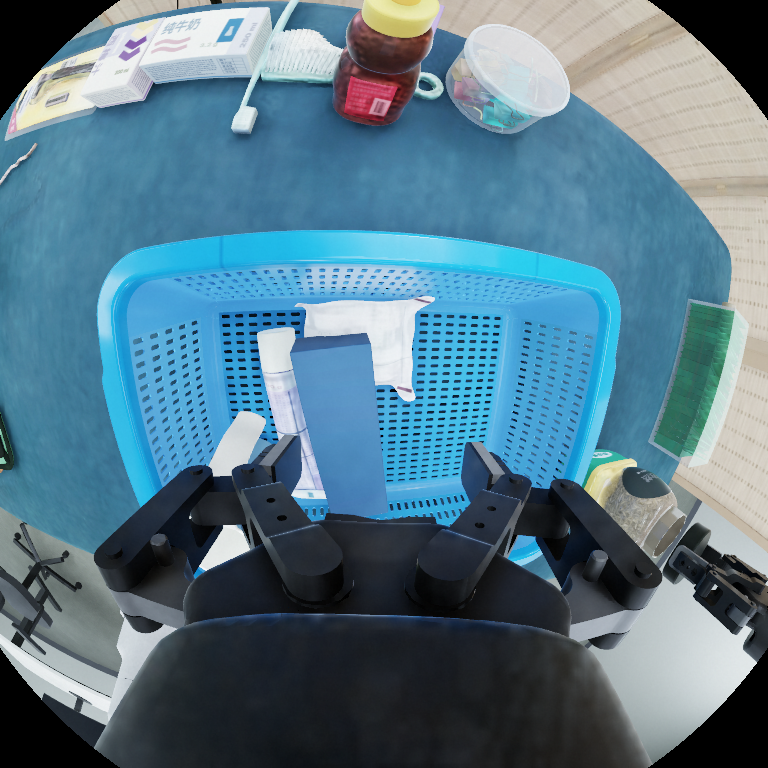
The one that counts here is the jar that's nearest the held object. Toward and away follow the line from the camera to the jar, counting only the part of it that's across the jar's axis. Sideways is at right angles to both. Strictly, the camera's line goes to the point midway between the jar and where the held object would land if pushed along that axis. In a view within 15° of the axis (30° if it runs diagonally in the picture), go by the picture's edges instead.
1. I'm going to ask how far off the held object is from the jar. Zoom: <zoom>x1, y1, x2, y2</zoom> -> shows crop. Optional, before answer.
<zoom>610, 500, 710, 600</zoom>
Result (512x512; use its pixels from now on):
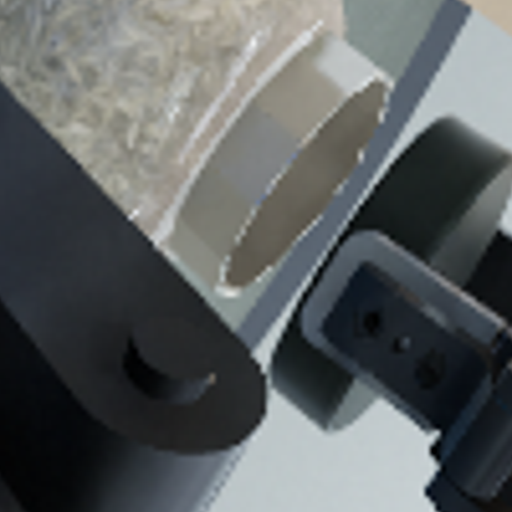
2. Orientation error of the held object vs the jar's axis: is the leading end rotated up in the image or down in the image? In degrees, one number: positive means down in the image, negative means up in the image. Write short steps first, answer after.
Leading end at (363, 251)
10 mm back along its center line: (397, 276)
If it were straight, that would be at (395, 279)
The difference has a component of 4.2 px up in the image
At about 5.27 px/mm, that's 4.2 / 5.27 = 0.8 mm
Its back end leans asin(0.8 / 10) = 5° that way, so its leading end points down in the image
Answer: +5
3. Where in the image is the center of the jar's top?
(308, 187)
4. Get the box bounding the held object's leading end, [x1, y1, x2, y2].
[263, 110, 453, 384]
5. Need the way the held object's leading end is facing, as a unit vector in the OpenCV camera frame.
[-0.20, -0.23, 0.95]
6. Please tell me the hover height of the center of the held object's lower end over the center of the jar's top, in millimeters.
21.0
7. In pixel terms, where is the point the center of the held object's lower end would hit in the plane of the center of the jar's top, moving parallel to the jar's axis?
(297, 192)
